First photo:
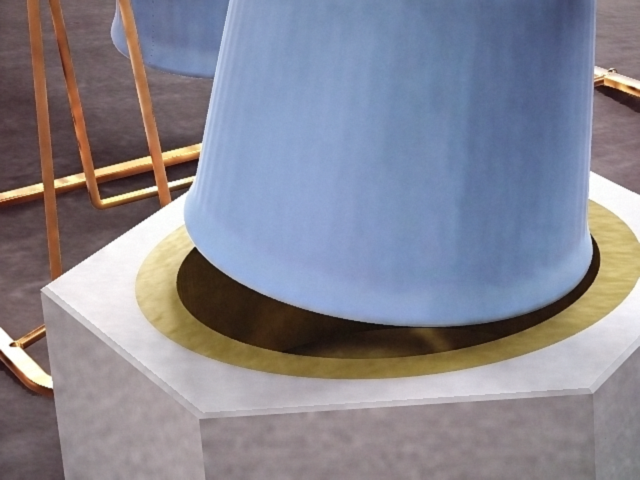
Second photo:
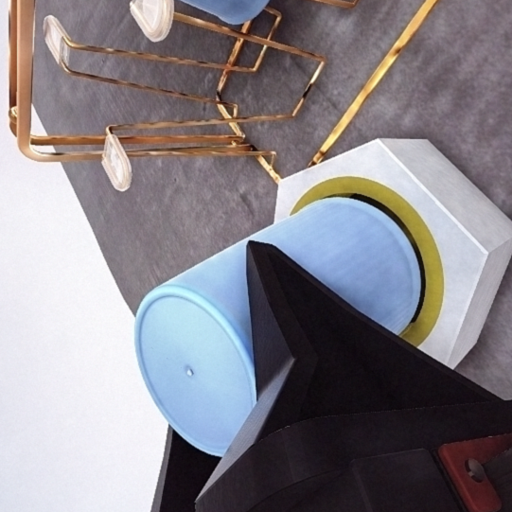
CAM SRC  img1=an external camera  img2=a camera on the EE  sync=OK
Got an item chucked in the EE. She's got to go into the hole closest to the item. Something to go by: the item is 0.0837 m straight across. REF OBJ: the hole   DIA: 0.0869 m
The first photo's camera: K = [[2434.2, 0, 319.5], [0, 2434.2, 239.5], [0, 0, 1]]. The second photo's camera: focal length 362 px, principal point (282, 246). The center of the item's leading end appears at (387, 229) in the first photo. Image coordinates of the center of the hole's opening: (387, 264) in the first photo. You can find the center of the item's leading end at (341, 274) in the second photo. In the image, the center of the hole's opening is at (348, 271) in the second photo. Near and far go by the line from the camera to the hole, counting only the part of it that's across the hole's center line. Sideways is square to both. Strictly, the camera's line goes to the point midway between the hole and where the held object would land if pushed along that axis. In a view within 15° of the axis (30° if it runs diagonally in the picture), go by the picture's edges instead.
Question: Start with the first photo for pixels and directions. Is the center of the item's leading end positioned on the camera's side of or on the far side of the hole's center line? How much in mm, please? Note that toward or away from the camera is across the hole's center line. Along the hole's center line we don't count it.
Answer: 0 mm
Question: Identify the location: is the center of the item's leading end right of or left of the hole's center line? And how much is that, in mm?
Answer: right, 1 mm
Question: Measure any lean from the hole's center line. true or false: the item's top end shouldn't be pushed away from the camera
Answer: false
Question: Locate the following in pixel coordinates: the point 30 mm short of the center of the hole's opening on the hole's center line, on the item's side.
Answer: (378, 127)
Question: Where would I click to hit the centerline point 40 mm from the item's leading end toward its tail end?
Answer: (409, 47)
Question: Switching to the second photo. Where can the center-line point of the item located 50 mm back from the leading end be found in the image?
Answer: (290, 307)
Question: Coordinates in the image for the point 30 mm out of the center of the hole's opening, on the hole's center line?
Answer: (314, 285)
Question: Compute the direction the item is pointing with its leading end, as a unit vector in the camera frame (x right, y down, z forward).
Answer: [0.56, -0.22, 0.80]
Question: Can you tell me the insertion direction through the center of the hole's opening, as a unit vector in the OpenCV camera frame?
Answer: [0.70, -0.20, 0.69]
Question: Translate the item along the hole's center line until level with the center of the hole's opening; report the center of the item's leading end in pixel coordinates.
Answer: (349, 271)
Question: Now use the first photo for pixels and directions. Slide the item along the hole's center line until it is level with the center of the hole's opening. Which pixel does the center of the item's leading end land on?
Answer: (390, 264)
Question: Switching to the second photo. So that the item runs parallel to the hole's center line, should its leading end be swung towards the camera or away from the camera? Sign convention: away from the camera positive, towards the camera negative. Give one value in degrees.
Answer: -9
